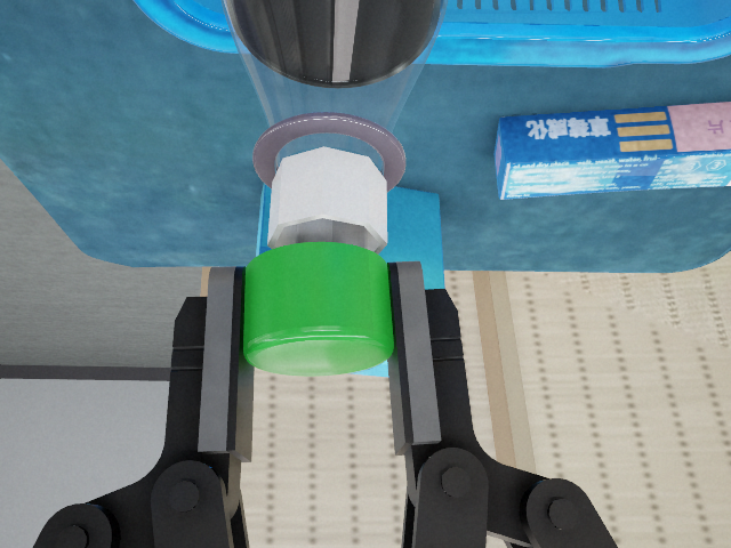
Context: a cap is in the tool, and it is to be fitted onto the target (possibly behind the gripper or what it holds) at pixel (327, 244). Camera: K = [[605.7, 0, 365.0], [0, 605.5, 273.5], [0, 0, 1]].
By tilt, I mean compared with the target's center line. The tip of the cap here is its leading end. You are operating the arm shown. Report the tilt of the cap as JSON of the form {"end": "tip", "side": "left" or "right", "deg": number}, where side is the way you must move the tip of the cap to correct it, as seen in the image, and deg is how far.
{"end": "tip", "side": "right", "deg": 3.4}
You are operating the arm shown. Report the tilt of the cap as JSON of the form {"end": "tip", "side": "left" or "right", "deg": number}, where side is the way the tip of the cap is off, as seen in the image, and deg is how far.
{"end": "tip", "side": "left", "deg": 3.4}
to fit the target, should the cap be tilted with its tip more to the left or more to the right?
right
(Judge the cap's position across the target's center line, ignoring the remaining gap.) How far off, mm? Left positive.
1.9 mm
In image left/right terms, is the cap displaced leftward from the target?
Yes
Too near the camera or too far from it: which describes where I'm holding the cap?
Too far from it.
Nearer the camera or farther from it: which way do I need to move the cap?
Nearer the camera.
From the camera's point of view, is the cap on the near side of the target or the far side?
The far side.
